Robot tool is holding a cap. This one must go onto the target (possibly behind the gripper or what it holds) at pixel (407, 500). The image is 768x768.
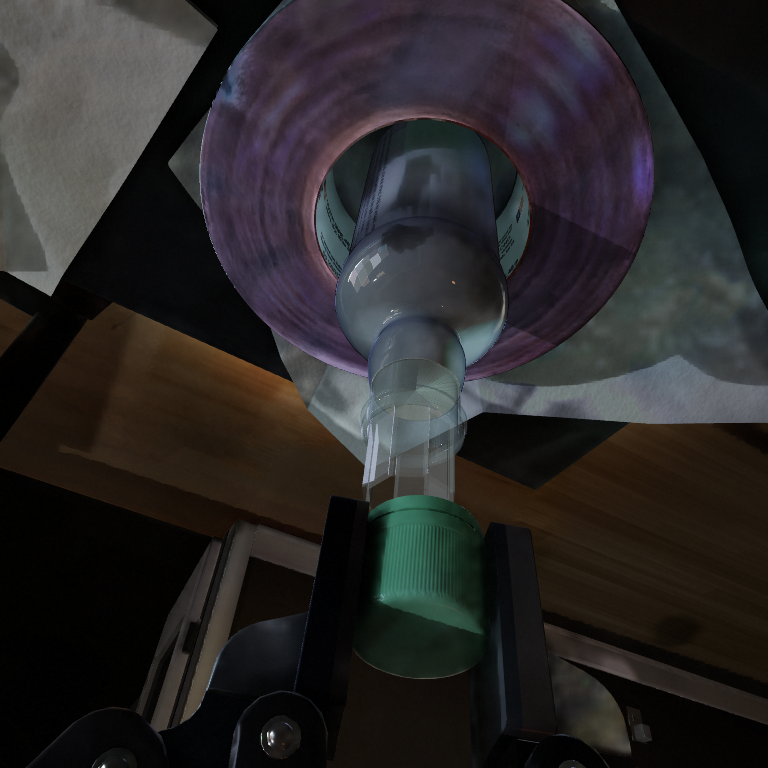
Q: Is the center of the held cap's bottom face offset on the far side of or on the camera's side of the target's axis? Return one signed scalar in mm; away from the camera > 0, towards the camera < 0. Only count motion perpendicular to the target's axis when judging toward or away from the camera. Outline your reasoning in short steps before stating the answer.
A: Leading end at (421, 538), target at (407, 500)
Gap along the axis ≈ 8.6 mm
Pushed straight on, it lands at (422, 502)
Its miss has a component of 0.7 px away from the camera
Scale that way ≈ 2.73 px/mm
Offset = 0.7 / 2.73 = 0.3 mm
Answer: 0.3

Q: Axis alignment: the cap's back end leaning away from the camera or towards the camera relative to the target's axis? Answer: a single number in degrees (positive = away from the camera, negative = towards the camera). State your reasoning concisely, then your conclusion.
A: If it were straight, the cap would be seen about 59° from end-on
It's seen about 49° from end-on
Its back end leans 59 - 49 = 10° towards the camera, so its leading end points away from the camera
Answer: -10

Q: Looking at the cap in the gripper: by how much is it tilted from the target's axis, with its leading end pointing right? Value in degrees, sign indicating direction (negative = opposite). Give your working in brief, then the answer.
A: Leading end at (421, 538)
20 mm back along its center line: (417, 628)
If it were straight, that would be at (416, 638)
The difference has a component of 0.3 px right
At about 5.73 px/mm, that's 0.3 / 5.73 = 0.1 mm
Its back end leans asin(0.1 / 20) = 0° that way
Answer: 0
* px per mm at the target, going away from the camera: 2.7
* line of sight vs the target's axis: 55 deg
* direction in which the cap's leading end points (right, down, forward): [0.08, -0.57, 0.82]
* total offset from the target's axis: 3.1 mm
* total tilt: 9 deg
